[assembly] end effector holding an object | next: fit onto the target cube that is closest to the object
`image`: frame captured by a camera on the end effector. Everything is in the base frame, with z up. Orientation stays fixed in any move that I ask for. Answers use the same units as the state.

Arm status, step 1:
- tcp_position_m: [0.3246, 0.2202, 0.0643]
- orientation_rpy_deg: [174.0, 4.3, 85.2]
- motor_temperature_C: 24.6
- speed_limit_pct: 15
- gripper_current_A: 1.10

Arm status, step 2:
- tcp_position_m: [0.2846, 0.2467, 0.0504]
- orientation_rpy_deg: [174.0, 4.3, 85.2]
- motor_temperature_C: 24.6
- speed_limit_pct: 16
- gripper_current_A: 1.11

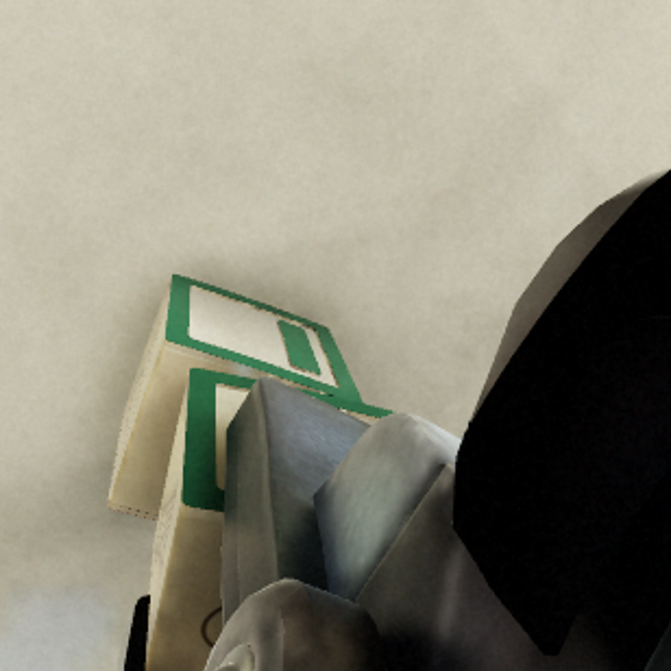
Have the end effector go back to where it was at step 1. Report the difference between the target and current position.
[0.0400, -0.0265, 0.0139]
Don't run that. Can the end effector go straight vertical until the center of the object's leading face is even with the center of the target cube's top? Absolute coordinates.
[0.2846, 0.2467, 0.0476]
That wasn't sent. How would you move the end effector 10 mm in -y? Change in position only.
[0.0000, -0.0100, 0.0000]
